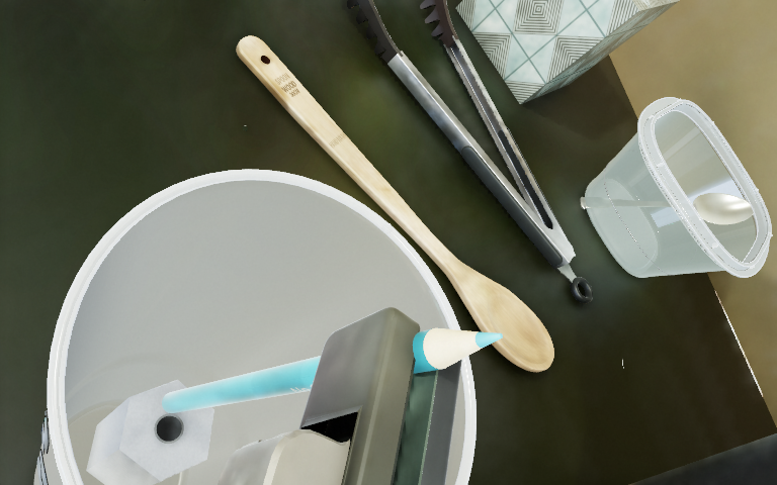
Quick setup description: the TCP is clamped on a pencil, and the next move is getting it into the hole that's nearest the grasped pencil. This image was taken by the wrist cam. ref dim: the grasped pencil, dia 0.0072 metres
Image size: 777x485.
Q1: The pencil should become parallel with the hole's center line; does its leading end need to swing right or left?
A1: right
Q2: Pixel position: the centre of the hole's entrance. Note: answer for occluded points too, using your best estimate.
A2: (169, 428)
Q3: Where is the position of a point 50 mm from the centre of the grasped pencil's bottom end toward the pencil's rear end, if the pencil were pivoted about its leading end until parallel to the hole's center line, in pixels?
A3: (224, 365)
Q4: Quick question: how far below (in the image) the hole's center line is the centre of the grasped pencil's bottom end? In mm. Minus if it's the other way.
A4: -5.1
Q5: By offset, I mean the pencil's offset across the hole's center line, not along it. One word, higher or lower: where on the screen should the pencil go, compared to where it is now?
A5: lower
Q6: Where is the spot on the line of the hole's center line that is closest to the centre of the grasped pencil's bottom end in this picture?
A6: (183, 419)
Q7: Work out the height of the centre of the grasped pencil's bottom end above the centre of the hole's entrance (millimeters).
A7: 17.0 mm
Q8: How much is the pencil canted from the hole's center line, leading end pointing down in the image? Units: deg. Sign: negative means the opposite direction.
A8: -7
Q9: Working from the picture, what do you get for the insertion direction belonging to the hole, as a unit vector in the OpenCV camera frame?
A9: [-0.56, 0.40, 0.72]
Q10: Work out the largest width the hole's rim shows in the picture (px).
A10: 26 px
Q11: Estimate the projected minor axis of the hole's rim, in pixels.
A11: 25 px
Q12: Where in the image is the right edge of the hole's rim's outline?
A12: (181, 430)
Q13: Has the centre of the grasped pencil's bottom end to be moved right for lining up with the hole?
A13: yes
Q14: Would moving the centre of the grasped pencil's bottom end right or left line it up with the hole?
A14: right
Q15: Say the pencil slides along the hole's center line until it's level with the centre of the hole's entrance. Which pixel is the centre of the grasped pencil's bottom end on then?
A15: (157, 412)
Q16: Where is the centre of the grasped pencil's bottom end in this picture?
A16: (171, 402)
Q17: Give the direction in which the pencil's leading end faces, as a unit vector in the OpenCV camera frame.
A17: [-0.61, 0.27, 0.75]
